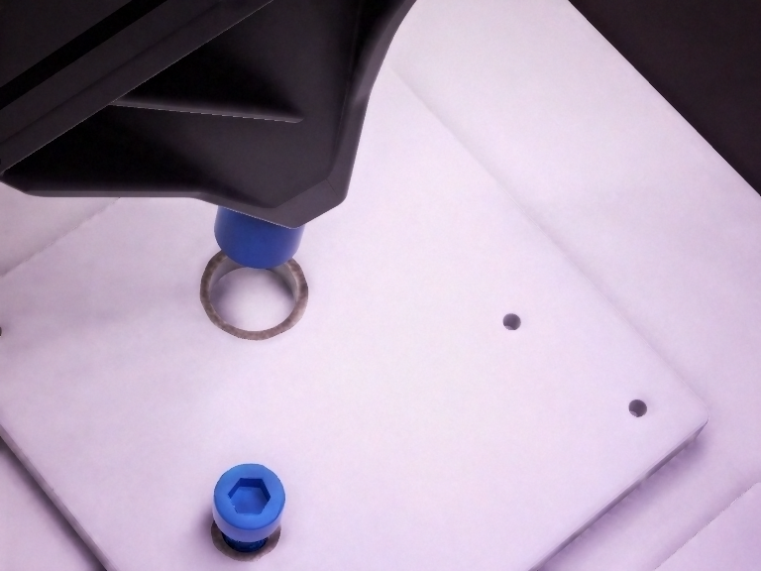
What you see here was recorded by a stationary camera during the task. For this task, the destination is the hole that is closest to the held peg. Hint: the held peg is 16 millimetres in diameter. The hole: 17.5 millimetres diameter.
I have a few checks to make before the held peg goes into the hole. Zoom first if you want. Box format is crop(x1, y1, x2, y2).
crop(110, 150, 370, 410)
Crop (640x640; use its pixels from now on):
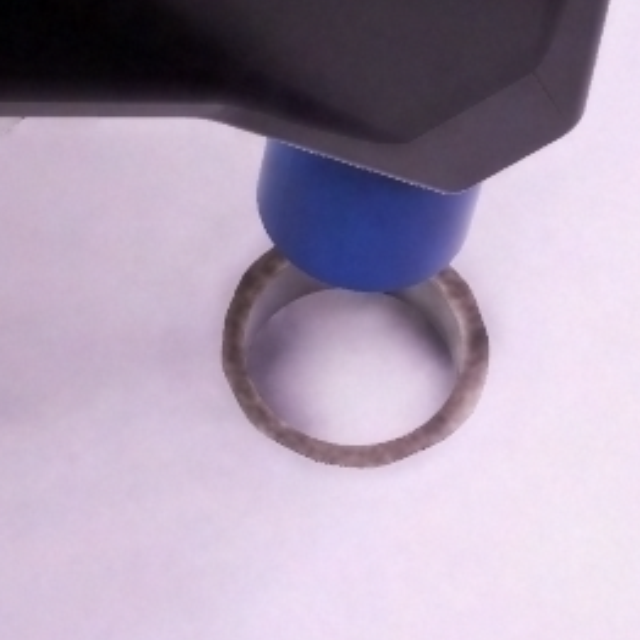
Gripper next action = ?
Swing the held peg's rear end 5 degrees to the left and 7 degrees nearer to the camera, pivoting on its lower end. Shift the held peg 3.9 mm further from the camera. Then guide it straight in.
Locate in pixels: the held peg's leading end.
(363,204)
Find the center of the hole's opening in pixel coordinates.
(354,345)
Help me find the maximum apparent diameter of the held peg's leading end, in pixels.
217
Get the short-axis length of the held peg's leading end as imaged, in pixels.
178
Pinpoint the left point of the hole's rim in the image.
(243,334)
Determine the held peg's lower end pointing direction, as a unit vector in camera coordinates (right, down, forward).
[-0.19, 0.52, 0.83]
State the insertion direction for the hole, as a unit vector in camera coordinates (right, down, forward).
[-0.10, 0.42, 0.90]
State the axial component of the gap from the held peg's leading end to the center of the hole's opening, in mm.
33.2
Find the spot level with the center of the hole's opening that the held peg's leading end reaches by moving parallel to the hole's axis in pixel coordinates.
(346,388)
